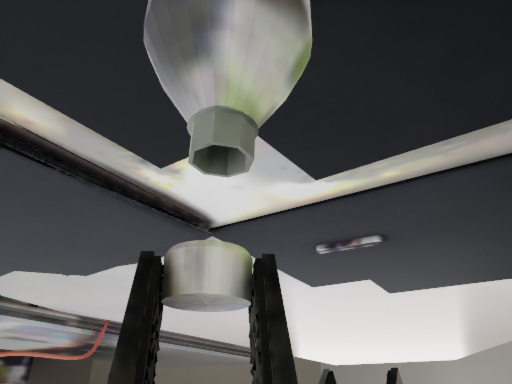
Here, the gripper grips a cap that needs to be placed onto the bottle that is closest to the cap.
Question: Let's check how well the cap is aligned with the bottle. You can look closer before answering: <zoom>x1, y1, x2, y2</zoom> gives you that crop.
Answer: <zoom>80, 90, 360, 370</zoom>
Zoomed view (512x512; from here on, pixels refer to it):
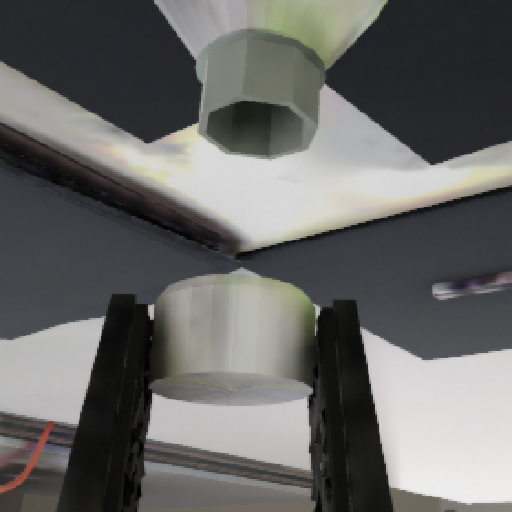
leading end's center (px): (236, 298)
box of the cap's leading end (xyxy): [157, 272, 313, 320]
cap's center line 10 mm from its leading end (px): (233, 353)
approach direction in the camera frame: [0.02, -0.89, 0.46]
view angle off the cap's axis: 72.0 degrees
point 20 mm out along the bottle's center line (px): (251, 225)
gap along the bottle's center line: 0.0312 m
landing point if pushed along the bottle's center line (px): (247, 149)
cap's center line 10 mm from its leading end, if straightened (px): (232, 353)
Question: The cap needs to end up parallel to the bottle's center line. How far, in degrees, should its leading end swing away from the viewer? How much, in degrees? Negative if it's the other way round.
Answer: 1.0
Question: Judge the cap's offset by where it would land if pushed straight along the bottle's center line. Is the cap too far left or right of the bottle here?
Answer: left
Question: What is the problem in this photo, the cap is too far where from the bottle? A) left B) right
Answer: A
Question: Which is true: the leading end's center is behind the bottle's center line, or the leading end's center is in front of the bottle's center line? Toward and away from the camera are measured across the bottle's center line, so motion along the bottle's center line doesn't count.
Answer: behind
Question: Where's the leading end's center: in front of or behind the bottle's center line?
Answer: behind
